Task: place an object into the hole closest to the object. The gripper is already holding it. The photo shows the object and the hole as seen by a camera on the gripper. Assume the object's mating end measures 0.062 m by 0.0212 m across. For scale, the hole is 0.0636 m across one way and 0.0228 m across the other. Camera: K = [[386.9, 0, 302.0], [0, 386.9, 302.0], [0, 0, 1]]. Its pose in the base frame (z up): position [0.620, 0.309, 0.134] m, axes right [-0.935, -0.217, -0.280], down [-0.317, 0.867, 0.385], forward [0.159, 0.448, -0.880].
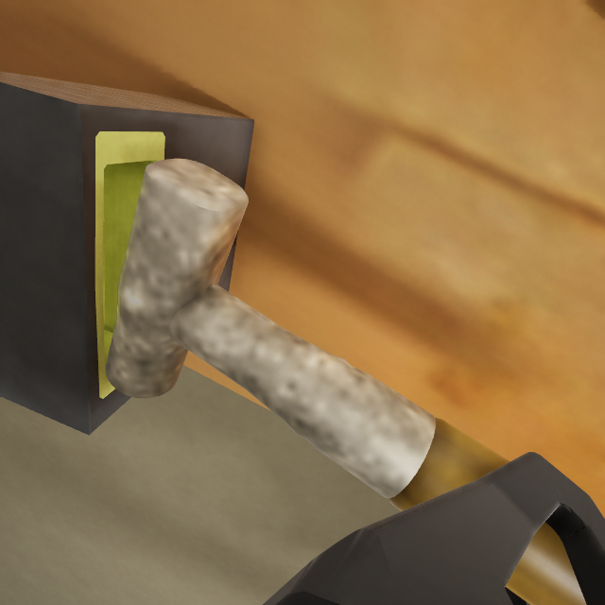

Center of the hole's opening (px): (131, 273)
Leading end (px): (134, 270)
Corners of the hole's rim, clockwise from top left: (101, 164), (160, 159), (150, 344), (104, 379)
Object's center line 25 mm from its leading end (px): (213, 323)
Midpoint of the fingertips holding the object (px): (520, 508)
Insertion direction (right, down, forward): [-0.94, -0.32, 0.16]
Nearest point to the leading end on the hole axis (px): (159, 283)
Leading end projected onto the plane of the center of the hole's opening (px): (102, 259)

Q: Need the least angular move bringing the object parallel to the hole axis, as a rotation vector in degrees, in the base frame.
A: [0, -4, 14]

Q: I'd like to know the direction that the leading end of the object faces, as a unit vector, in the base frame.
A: [0.97, -0.23, -0.07]

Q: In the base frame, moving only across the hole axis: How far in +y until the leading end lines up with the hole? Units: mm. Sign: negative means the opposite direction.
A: 8

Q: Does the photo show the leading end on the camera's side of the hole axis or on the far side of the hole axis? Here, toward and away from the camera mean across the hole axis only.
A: Camera's side

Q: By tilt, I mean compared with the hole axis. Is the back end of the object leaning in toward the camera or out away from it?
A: away

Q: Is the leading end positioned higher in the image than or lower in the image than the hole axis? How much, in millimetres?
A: 1 mm higher

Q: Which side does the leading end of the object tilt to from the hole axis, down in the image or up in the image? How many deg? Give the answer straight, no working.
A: 14° up

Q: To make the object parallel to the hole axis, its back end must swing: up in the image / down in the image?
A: Up

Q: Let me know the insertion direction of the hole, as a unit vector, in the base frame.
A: [1.00, 0.00, 0.00]

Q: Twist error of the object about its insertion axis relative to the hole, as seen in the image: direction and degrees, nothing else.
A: counterclockwise 3°

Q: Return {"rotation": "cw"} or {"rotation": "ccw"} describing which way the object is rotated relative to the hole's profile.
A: {"rotation": "ccw"}
